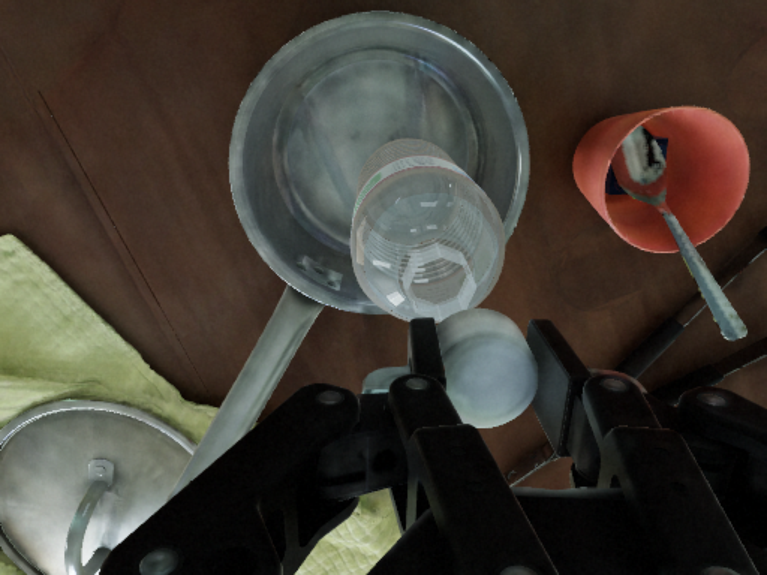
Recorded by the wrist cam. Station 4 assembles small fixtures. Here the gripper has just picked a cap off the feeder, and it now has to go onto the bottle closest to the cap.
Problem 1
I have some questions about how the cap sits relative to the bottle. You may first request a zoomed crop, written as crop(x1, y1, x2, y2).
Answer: crop(360, 230, 570, 440)
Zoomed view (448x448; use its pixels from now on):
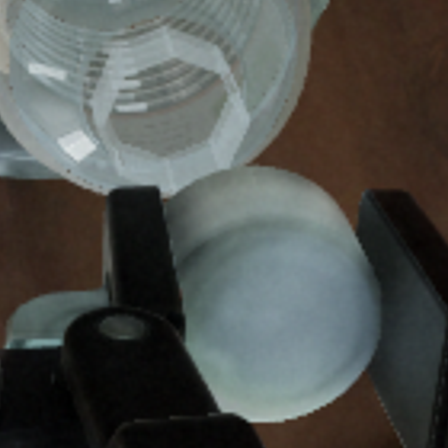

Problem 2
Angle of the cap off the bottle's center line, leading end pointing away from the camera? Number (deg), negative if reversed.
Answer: 0

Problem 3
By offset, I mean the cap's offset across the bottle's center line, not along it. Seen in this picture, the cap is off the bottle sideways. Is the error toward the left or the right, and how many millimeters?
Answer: Toward the right, 3.2 mm

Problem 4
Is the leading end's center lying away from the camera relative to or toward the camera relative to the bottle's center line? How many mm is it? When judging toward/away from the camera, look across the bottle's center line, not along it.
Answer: Away, 10.5 mm

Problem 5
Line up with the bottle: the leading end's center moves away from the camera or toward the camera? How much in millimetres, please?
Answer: Toward, 10.5 mm
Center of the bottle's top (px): [172, 123]
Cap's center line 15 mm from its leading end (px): [265, 319]
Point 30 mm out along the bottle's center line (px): [197, 197]
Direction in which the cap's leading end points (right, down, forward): [-0.02, -0.34, 0.94]
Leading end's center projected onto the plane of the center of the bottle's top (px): [212, 174]
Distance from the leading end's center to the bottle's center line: 11.0 mm
